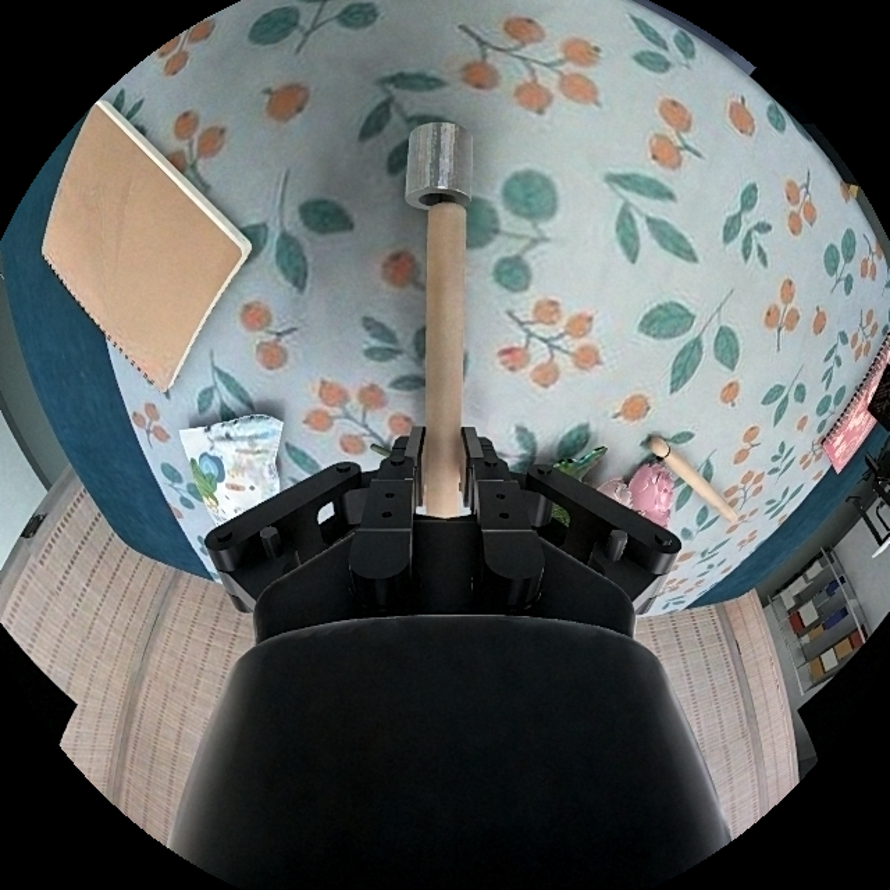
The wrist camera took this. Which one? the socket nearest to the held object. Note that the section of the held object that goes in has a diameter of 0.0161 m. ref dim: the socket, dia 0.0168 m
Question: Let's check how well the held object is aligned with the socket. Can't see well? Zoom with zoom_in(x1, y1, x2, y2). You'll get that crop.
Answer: zoom_in(380, 170, 520, 310)
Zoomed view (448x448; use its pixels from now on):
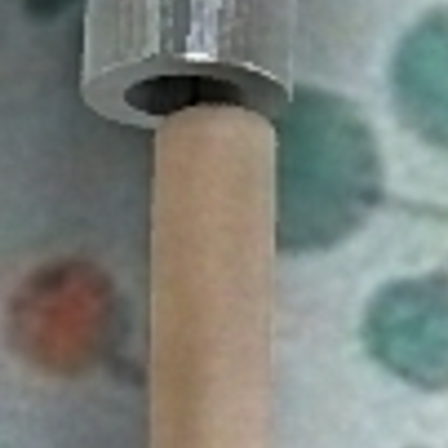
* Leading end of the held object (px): [216, 110]
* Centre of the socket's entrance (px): [186, 98]
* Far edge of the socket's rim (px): [186, 119]
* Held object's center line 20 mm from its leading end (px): [213, 246]
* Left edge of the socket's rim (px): [123, 97]
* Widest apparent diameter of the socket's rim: 127 px
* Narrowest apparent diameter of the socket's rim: 44 px
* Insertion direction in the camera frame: [0.04, -0.94, -0.33]
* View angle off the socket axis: 68°
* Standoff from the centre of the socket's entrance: 1.8 mm
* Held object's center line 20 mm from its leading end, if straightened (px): [210, 244]
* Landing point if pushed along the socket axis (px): [216, 98]
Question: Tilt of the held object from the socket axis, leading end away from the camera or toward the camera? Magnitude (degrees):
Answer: Toward, 3°
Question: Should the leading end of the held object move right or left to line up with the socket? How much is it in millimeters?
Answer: Left, 4.0 mm
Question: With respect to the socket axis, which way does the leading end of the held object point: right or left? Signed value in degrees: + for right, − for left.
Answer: -1
